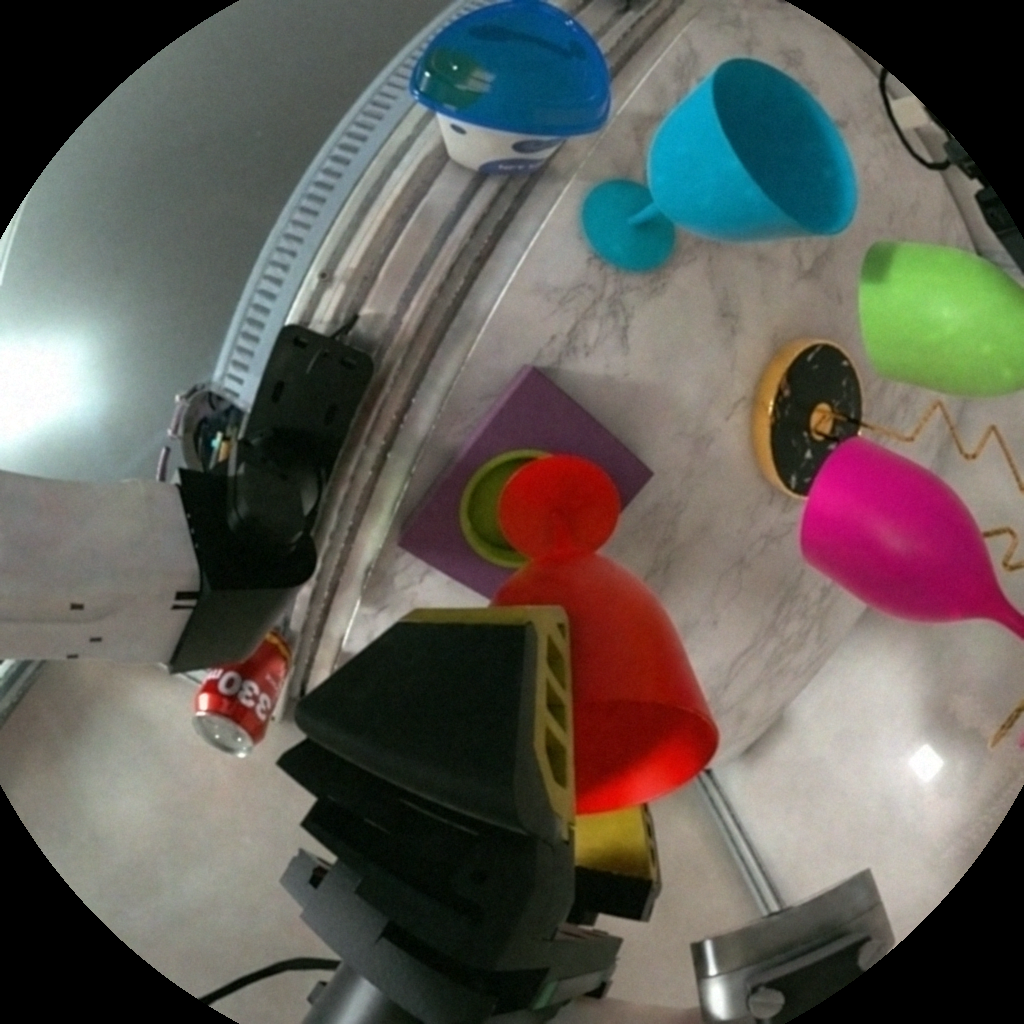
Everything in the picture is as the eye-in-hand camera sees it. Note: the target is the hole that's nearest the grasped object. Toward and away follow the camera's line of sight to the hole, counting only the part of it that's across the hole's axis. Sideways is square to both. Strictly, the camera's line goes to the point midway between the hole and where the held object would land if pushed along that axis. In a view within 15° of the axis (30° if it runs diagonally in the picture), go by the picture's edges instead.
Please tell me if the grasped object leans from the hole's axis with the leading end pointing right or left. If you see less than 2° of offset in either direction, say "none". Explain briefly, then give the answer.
Leading end at [559, 512]
50 mm back along its center line: [564, 558]
If it were straight, that would be at [583, 550]
The difference has a component of 20.6 px left
At about 1.95 px/mm, that's 20.6 / 1.95 = 10.6 mm
Its back end leans asin(10.6 / 50) = 12° that way, so its leading end points right
Final answer: Right

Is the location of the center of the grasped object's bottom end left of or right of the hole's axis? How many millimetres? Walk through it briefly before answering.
Leading end at [559, 512], hole at [524, 512]
Gap along the axis ≈ 25.3 mm
Pushed straight in, it lands at [549, 497]
Its miss has a component of 29.1 px right
Scale that way ≈ 1.47 px/mm
Offset = 29.1 / 1.47 = 19.8 mm
Final answer: Right, 19.8 mm

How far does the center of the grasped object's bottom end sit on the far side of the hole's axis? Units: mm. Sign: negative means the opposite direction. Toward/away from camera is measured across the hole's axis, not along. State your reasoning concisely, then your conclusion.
Leading end at [559, 512], hole at [524, 512]
Gap along the axis ≈ 25.3 mm
Pushed straight in, it lands at [549, 497]
Its miss has a component of 0.5 px toward the camera
Scale that way ≈ 1.34 px/mm
Offset = 0.5 / 1.34 = 0.4 mm
Final answer: -0.4

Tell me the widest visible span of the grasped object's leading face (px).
121 px

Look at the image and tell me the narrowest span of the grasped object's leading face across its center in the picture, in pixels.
107 px

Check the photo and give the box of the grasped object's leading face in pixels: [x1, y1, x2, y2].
[498, 455, 619, 562]

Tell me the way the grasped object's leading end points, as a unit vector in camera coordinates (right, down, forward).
[0.05, -0.47, 0.88]

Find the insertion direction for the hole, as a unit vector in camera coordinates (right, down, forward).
[-0.15, -0.39, 0.91]

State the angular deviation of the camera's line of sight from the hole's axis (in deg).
25°

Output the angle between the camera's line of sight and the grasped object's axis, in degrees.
28°

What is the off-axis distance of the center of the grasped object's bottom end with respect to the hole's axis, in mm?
19.7 mm
